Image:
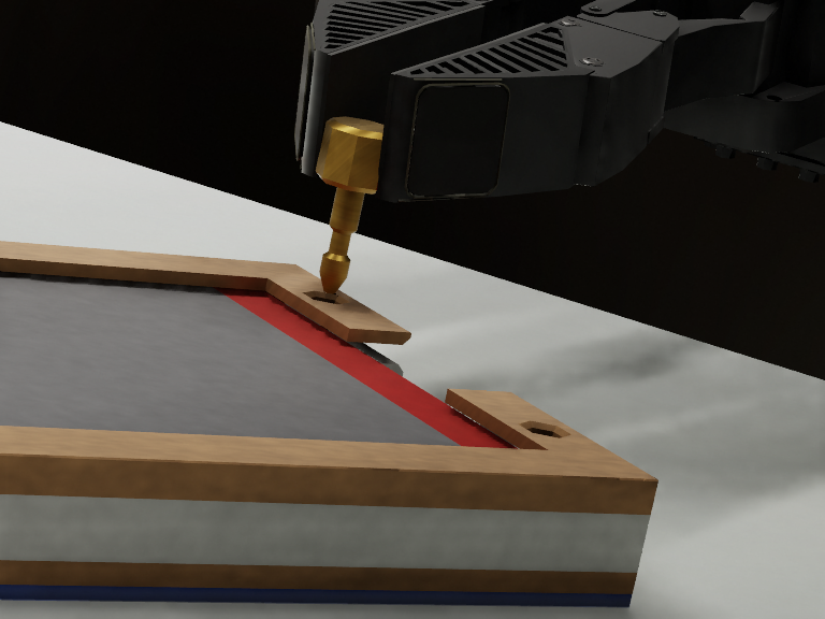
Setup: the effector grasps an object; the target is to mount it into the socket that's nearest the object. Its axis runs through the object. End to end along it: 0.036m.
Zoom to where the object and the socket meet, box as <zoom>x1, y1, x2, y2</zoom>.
<zoom>280, 160, 470, 350</zoom>
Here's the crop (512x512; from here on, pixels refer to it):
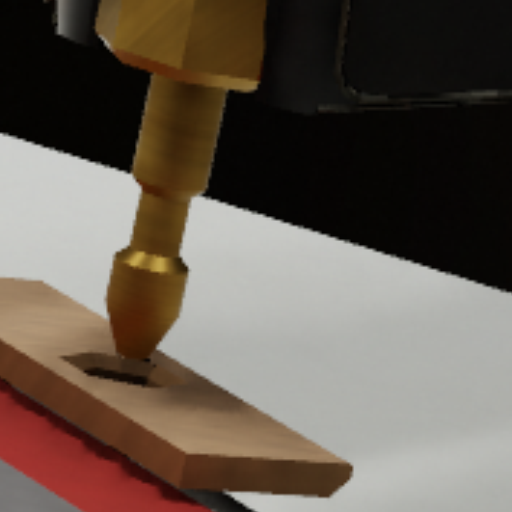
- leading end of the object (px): [132, 356]
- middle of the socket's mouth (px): [123, 370]
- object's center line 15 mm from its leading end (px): [170, 172]
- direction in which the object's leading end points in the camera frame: [-0.21, 0.95, 0.22]
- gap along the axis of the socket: 2.2 mm
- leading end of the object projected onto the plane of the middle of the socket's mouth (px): [126, 384]
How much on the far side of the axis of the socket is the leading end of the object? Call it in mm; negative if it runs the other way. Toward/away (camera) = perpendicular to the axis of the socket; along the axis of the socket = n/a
-4.8
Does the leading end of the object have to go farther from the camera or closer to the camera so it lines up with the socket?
farther
